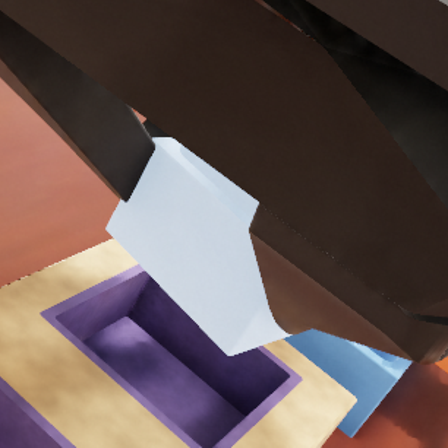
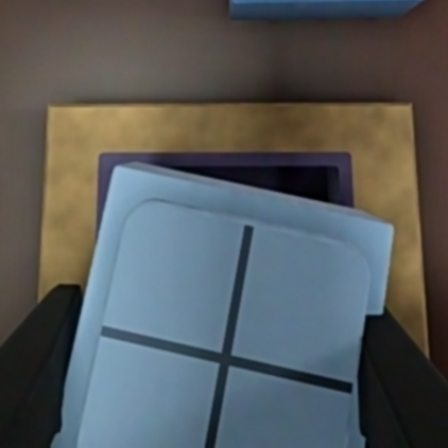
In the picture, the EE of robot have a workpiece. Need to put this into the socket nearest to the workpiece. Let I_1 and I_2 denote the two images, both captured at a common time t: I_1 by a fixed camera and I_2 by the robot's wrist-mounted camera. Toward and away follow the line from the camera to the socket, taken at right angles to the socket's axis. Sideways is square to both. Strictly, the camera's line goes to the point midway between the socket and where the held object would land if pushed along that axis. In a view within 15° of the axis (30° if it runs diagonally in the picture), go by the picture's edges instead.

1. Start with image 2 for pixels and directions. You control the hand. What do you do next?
Roll the workpiece 12° counterclockwise, as seen from its rear end. Then push it straight in.

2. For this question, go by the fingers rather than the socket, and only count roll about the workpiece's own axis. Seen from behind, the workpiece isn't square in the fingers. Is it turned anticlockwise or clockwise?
clockwise

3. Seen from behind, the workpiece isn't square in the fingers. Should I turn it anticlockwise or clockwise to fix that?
anticlockwise
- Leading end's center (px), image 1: (221, 276)
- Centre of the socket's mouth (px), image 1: (178, 347)
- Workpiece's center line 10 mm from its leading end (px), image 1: (248, 232)
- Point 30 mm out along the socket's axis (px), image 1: (256, 222)
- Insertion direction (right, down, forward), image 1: [-0.41, 0.78, 0.48]
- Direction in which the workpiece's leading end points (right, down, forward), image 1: [-0.41, 0.78, 0.47]
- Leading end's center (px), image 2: (225, 312)
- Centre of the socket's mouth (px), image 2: (225, 288)
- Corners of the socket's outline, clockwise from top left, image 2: (111, 166), (338, 165), (349, 421), (104, 421)
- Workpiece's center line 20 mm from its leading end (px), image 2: (225, 349)
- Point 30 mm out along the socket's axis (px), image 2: (227, 332)
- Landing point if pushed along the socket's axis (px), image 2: (224, 289)
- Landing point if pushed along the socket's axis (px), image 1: (177, 347)

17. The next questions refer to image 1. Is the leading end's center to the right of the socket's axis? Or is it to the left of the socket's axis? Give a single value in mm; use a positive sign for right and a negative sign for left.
0
